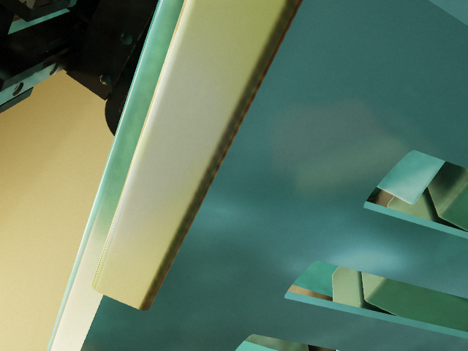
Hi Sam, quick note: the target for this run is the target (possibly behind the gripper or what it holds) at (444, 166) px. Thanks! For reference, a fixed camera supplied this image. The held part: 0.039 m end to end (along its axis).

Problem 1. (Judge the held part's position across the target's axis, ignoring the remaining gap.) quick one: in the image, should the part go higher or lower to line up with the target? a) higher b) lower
a
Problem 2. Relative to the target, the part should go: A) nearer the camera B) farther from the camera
A
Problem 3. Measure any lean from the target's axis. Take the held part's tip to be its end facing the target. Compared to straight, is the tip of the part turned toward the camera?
Yes
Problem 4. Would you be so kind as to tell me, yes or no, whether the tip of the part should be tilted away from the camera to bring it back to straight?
Yes
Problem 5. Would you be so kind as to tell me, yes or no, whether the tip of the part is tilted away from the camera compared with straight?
No
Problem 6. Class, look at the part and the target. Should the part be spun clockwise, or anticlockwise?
clockwise
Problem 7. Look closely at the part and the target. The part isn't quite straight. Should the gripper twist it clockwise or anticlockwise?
clockwise
